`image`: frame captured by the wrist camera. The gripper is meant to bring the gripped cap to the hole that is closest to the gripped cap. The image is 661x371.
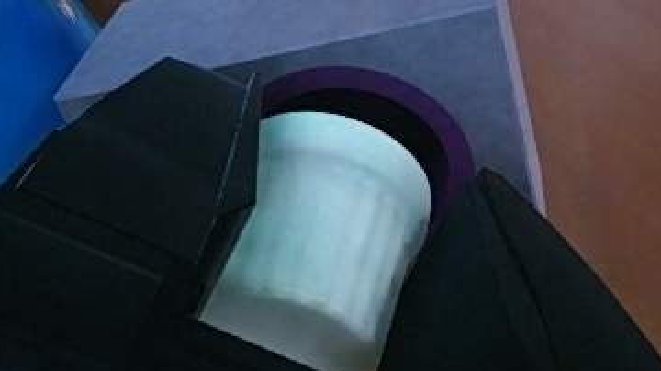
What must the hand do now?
Swing the gripped cap's tail end 3° right and 11° toward the camera, pivoting on its leading end. Shift the gripped cap 0.0019 m right and 0.0026 m away from the camera. Then guide it straight in.
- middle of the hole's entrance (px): (345, 176)
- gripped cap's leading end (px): (328, 182)
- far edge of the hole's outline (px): (330, 251)
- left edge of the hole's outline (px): (243, 157)
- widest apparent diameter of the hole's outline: 208 px
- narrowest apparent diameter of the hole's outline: 163 px
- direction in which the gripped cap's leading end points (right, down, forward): [0.24, -0.72, 0.66]
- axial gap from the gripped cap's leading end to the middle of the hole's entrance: 0.0052 m
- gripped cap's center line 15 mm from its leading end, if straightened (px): (312, 265)
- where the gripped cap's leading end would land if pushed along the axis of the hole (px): (333, 158)
